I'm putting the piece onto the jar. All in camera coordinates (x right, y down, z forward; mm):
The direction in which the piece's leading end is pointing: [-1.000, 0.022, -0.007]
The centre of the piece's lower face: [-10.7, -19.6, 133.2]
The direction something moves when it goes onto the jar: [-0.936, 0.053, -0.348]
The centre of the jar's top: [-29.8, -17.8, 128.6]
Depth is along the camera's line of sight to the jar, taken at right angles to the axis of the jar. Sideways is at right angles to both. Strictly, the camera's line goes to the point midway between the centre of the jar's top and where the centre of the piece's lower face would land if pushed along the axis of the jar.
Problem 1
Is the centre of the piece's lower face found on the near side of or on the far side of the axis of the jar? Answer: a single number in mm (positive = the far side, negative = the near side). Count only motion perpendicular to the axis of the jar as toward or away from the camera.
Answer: -2.3
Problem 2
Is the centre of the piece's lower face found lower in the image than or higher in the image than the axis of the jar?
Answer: Higher
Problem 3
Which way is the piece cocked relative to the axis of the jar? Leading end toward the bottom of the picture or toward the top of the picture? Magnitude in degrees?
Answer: 1 degree down
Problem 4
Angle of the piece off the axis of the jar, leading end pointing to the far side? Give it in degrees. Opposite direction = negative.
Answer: 20
